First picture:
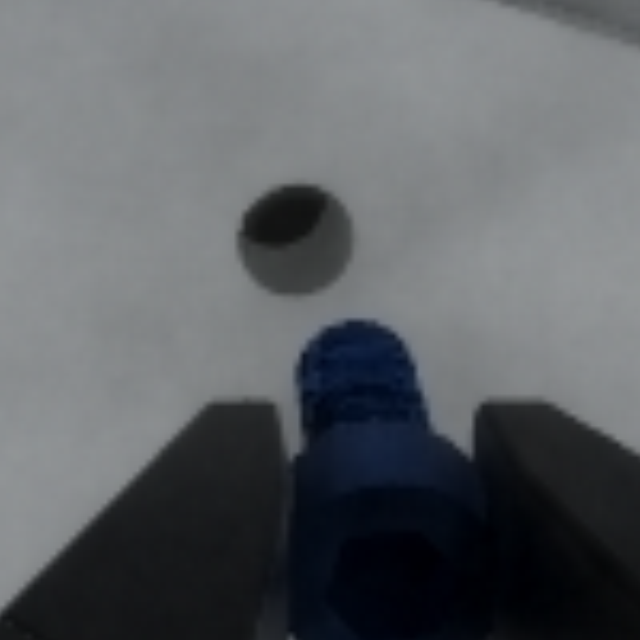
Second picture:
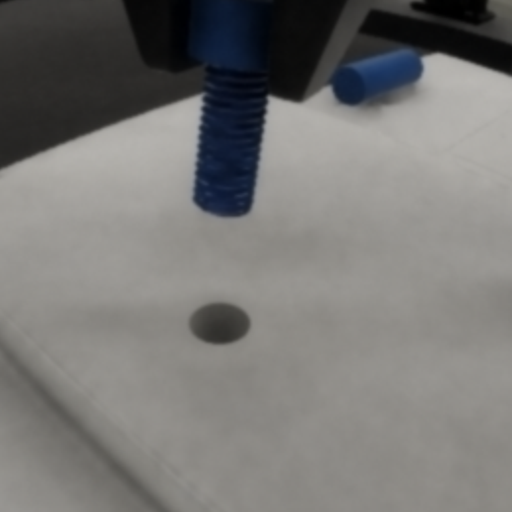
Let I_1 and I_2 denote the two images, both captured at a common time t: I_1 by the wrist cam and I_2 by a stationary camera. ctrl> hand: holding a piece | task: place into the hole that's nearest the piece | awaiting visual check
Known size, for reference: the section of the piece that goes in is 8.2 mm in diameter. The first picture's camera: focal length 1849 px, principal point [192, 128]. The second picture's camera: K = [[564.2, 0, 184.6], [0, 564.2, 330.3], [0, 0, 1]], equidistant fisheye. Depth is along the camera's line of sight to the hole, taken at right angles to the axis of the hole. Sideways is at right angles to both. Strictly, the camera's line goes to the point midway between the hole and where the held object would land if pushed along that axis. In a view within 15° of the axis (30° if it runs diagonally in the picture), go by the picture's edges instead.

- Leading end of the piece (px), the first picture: [354, 370]
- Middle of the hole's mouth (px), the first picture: [296, 241]
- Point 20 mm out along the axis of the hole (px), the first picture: [336, 321]
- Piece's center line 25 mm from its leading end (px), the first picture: [390, 556]
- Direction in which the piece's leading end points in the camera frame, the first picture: [0.00, -0.29, 0.96]
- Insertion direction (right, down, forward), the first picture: [-0.08, -0.21, 0.97]
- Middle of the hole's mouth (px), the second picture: [219, 322]
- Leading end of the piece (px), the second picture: [222, 203]
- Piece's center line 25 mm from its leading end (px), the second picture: [244, 20]
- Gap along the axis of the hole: 17.2 mm
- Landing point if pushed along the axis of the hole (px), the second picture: [222, 301]
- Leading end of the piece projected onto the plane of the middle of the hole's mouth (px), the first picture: [318, 296]

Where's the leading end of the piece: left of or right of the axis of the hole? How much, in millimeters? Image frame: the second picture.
Right, 0.4 mm

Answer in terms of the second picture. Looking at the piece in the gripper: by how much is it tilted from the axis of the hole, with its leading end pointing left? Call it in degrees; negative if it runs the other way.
6.2

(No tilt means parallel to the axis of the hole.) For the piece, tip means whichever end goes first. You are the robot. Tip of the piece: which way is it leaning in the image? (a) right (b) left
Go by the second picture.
b

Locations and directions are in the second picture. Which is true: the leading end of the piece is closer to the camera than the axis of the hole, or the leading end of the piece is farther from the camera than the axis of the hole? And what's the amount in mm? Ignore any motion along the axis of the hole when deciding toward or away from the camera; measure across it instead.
Farther, 4.8 mm

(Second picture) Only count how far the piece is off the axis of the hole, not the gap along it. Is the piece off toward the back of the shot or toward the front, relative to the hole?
Toward the back

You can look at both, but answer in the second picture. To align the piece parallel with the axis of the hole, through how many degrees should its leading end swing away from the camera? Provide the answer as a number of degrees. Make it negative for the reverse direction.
2.4

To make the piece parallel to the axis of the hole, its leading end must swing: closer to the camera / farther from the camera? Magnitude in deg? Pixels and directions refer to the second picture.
Farther, 2.4°

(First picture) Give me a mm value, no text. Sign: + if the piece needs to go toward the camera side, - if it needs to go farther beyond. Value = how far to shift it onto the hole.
4.8
